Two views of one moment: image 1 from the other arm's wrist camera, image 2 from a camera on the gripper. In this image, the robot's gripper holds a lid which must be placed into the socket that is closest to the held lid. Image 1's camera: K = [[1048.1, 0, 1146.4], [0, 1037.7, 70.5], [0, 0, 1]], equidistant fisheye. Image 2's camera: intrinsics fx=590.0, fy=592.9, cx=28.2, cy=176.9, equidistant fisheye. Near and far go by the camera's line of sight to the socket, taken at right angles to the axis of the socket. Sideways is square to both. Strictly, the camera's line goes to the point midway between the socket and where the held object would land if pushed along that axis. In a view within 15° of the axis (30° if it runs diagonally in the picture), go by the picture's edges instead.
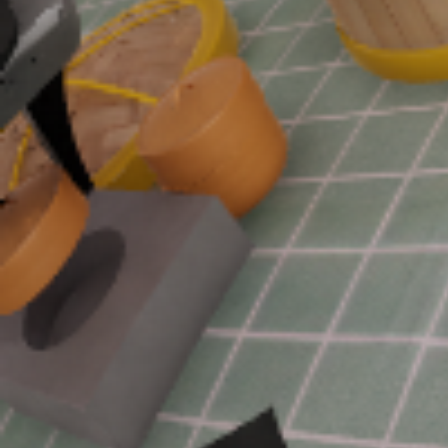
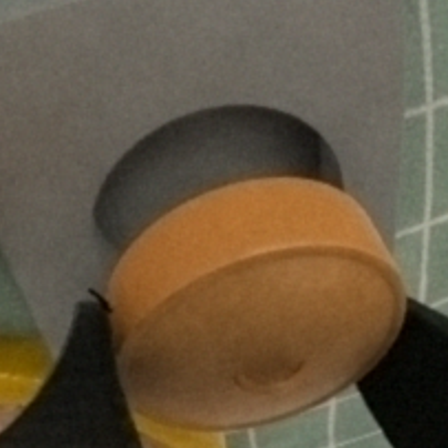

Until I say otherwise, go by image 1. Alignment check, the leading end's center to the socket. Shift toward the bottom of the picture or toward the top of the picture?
Up
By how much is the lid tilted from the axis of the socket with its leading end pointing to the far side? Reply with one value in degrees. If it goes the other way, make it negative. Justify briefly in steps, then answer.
If it were straight, the lid would be seen about 68° from end-on
It's seen about 71° from end-on
Its tail end leans 71 - 68 = 3° to the far side, so its leading end points to the near side
Answer: -3
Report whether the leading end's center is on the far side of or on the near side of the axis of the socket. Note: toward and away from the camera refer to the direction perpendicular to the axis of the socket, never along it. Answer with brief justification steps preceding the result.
Image 1: leading end at (38, 254), socket at (72, 286)
Image 2: leading end at (246, 290), socket at (221, 223)
Let g be the gap along the axis, d the offset away from image 1's camera, and s the offset downward in image 1
s ≈ 2.0 mm
In image 1 it looks 18.8 mm out along the axis: 0.91 g + 0.4 d = 18.8
In image 2 it looks 0.4 mm across the axis (right is positive): -0.42 d + 0.91 s = 0.4
Solving: g = 19.2 mm, d = 3.4 mm
Answer: Far side
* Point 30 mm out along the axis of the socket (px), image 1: (27, 232)
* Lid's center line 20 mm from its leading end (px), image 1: (7, 216)
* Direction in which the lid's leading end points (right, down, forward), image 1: [0.11, 0.76, 0.64]
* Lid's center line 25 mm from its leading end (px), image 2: (274, 387)
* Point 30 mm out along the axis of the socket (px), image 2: (252, 318)
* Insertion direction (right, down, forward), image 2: [0.04, -0.57, 0.82]
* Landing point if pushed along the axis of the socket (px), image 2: (227, 234)
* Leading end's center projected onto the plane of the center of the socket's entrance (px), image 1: (67, 287)
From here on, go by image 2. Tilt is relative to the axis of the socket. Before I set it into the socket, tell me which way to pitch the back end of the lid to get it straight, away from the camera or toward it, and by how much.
Toward the camera by 3°
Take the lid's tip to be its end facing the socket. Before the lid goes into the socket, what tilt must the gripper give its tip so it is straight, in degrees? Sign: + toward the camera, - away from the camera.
-3°
